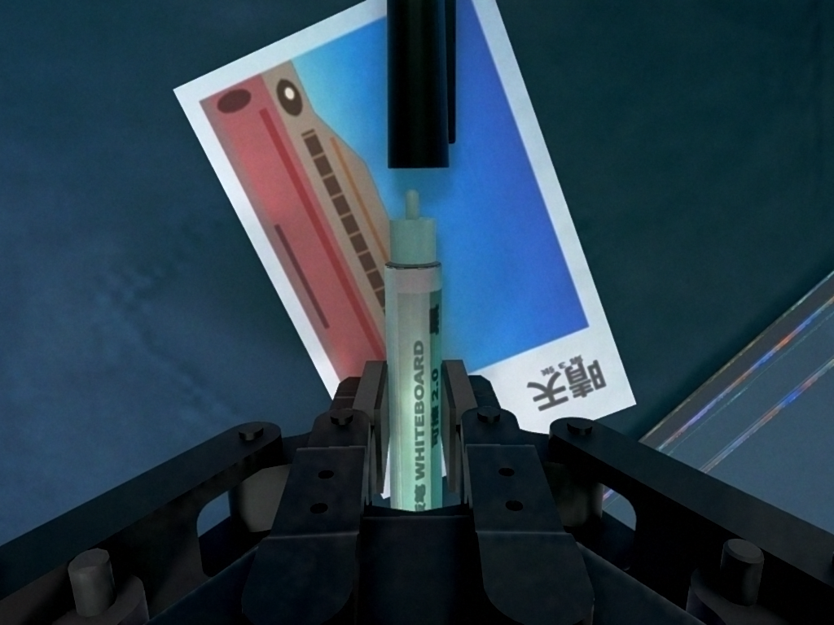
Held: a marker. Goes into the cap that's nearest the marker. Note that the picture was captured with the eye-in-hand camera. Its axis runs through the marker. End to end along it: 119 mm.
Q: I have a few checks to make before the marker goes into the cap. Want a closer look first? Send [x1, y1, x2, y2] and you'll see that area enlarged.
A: [300, 80, 530, 310]
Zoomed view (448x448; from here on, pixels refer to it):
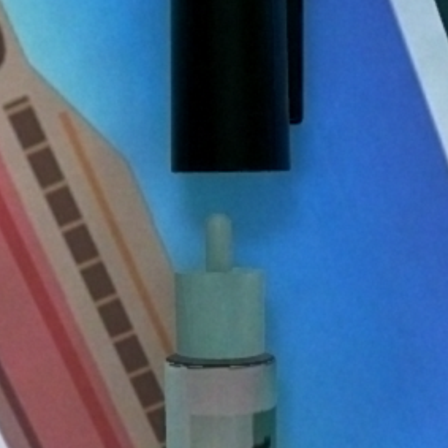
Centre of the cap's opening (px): (230, 172)
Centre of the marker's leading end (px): (218, 212)
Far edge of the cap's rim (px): (230, 172)
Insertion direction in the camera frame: [-0.02, -0.97, -0.26]
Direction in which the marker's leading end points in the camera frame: [-0.01, -0.97, -0.25]
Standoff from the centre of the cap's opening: 5.4 mm
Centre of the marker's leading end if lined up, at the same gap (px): (231, 212)
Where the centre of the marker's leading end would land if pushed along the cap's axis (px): (217, 172)
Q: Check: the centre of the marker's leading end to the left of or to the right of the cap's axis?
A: Left
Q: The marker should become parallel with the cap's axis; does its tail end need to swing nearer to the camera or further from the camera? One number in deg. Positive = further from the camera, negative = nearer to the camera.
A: 0.6
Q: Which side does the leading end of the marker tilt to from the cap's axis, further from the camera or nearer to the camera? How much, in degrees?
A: Further, 0.6 degrees
